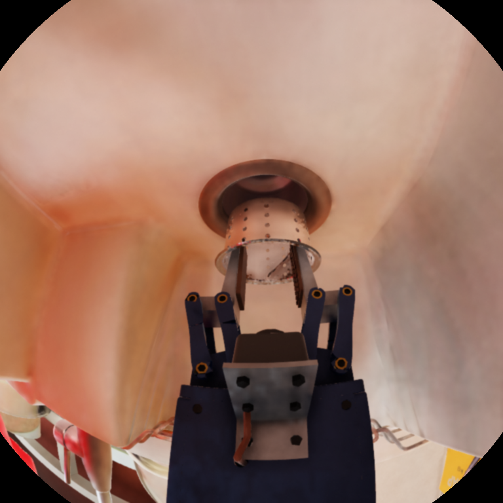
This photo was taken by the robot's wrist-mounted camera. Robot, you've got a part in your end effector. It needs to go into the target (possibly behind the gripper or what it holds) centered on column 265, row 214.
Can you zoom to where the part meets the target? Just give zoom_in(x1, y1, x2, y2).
zoom_in(170, 110, 400, 340)
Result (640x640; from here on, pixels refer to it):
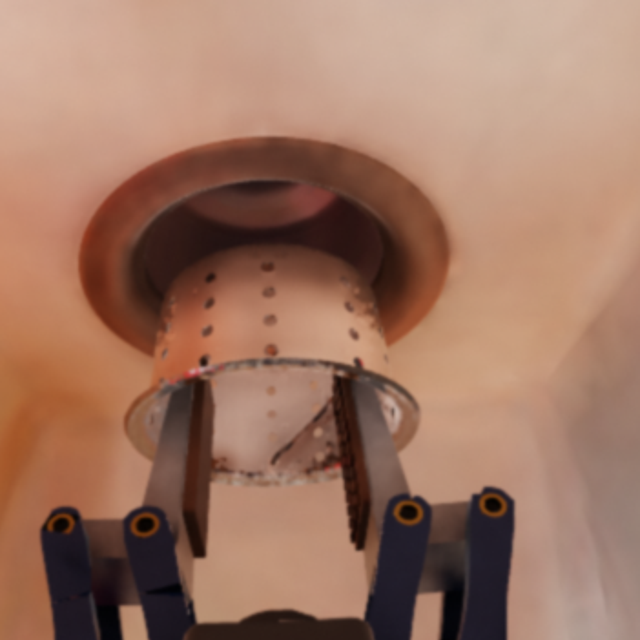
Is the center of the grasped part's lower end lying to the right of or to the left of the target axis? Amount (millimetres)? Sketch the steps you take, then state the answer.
Leading end at x=268, y=309, target at x=265, y=291
Gap along the axis ≈ 5.4 mm
Pushed straight in, it lands at x=268, y=295
Its miss has a component of 2.9 px right
Scale that way ≈ 3.28 px/mm
Offset = 2.9 / 3.28 = 0.9 mm
So: right, 0.9 mm
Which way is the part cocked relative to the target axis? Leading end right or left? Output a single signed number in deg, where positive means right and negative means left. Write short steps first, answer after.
Leading end at x=268, y=309
30 mm back along its center line: x=271, y=398
If it were straight, that would be at x=272, y=397
The difference has a component of 0.3 px left
At about 3.63 px/mm, that's 0.3 / 3.63 = 0.1 mm
Its rear end leans asin(0.1 / 30) = 0° that way
So: 0
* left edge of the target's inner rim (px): x=118, y=298
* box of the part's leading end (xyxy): [164, 238, 372, 363]
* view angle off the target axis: 52°
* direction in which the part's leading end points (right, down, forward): [0.01, -0.88, 0.47]
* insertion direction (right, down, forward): [0.01, -0.88, 0.47]
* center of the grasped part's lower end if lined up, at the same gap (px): x=265, y=305
